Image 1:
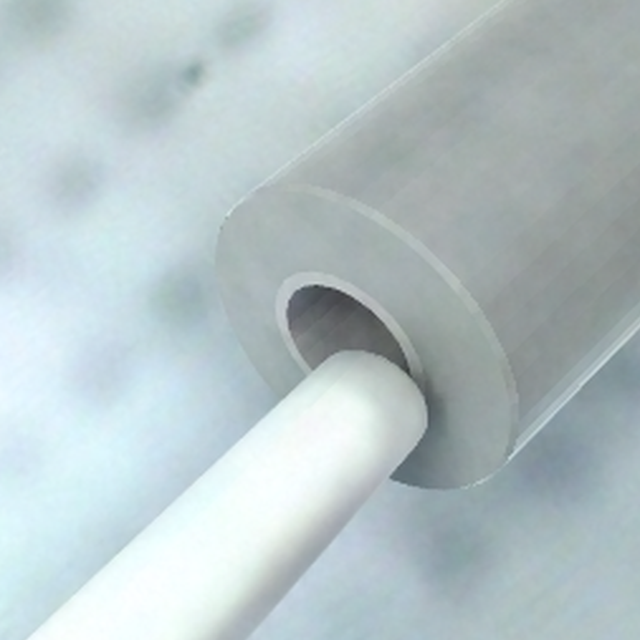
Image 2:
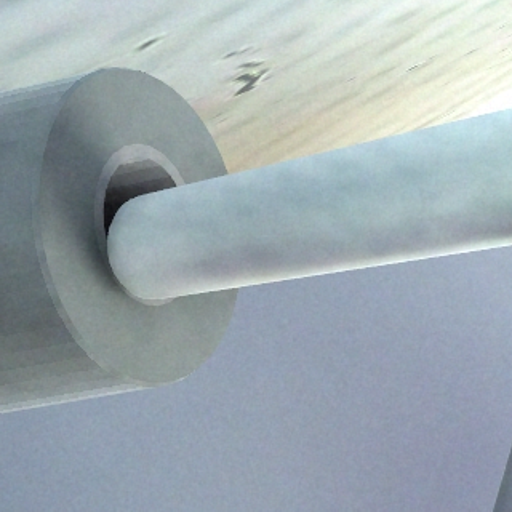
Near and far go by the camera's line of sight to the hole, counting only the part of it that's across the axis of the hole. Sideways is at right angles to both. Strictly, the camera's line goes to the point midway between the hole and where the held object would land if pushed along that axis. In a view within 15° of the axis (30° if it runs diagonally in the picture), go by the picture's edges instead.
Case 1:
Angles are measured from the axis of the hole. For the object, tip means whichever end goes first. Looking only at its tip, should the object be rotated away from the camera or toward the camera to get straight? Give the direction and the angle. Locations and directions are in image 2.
Toward the camera, 3°
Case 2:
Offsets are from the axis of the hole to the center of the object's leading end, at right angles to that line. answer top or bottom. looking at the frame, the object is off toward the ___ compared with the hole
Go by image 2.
bottom
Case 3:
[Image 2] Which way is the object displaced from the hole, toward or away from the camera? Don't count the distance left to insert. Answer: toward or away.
toward
